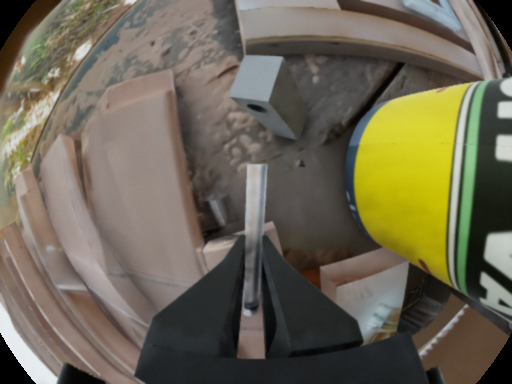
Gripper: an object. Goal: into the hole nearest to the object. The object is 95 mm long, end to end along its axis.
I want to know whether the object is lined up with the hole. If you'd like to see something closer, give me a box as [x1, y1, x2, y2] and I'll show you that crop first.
[150, 100, 340, 290]
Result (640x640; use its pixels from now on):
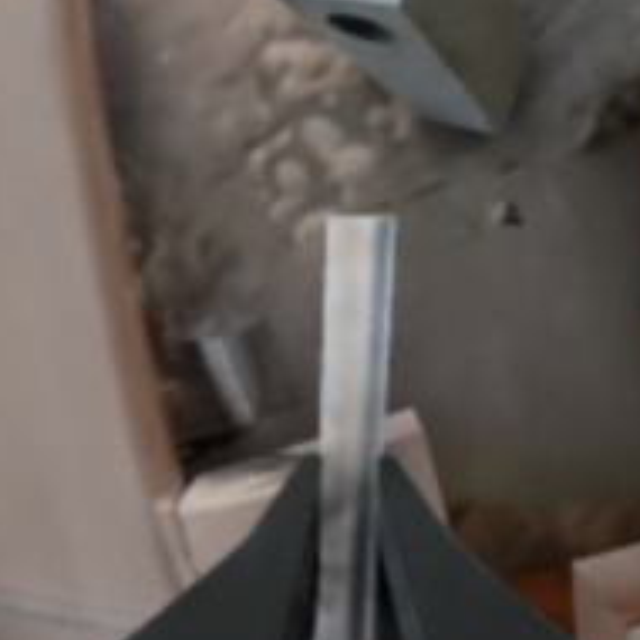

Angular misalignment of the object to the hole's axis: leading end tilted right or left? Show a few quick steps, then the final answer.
Leading end at [361, 213]
50 mm back along its center line: [350, 512]
If it were straight, that would be at [275, 499]
The difference has a component of 74.6 px right
At about 5.86 px/mm, that's 74.6 / 5.86 = 12.7 mm
Its back end leans asin(12.7 / 50) = 15° that way, so its leading end points left
Answer: left

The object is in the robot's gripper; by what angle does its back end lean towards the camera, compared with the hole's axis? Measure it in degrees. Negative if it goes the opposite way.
+1
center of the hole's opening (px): [361, 28]
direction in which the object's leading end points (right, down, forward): [0.04, -0.99, -0.11]
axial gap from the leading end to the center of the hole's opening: 28.7 mm
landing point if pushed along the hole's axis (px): [414, 44]
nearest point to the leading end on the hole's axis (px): [308, 197]
